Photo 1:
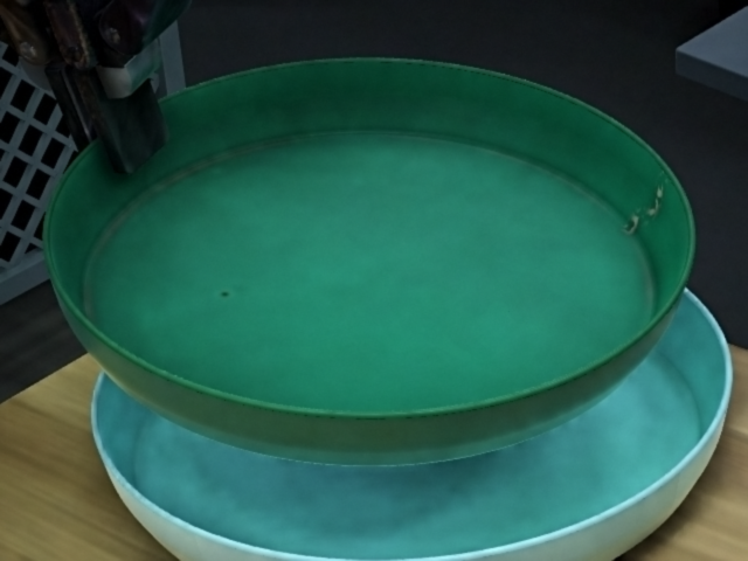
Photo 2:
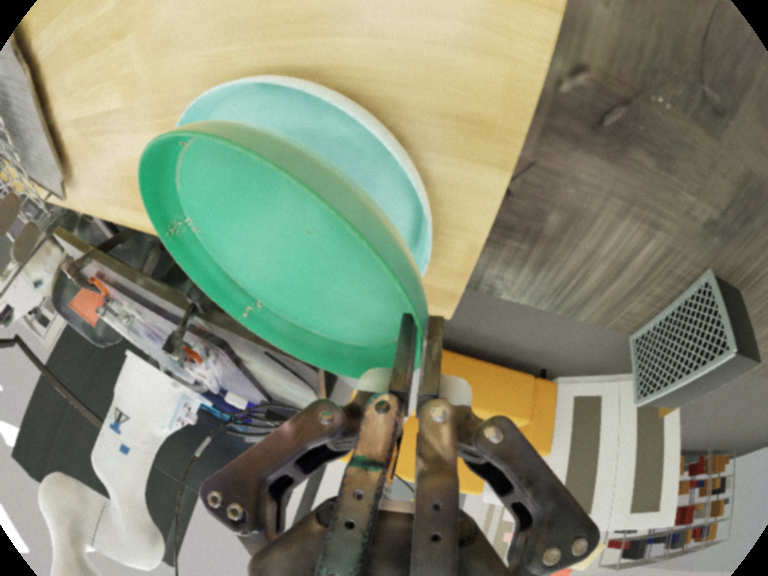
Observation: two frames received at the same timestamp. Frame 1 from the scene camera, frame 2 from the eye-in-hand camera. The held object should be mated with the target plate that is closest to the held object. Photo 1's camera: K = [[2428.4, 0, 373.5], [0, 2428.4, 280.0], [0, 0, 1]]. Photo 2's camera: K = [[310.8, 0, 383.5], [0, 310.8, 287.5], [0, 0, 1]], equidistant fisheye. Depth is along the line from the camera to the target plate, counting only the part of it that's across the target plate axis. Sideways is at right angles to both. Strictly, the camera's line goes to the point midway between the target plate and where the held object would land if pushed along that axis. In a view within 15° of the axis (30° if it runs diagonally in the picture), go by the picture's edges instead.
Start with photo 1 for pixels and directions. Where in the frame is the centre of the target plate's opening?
[409, 372]
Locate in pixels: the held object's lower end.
[369, 286]
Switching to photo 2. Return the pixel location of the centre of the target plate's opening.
[281, 223]
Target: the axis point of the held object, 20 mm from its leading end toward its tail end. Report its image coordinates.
[261, 284]
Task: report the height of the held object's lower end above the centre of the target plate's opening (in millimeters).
24.2 mm
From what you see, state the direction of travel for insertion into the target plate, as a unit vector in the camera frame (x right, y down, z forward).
[0.29, -0.79, 0.55]
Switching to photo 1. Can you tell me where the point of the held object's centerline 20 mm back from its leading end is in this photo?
[369, 227]
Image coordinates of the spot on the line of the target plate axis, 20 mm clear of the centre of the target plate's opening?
[404, 312]
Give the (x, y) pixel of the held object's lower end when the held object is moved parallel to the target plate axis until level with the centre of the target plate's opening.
[375, 358]
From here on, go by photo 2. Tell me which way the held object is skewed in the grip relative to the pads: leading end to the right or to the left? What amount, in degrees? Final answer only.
right, 15°
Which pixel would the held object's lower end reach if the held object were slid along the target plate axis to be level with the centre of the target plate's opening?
[300, 228]
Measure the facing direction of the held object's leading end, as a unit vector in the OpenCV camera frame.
[0.40, -0.75, 0.53]
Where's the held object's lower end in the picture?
[281, 258]
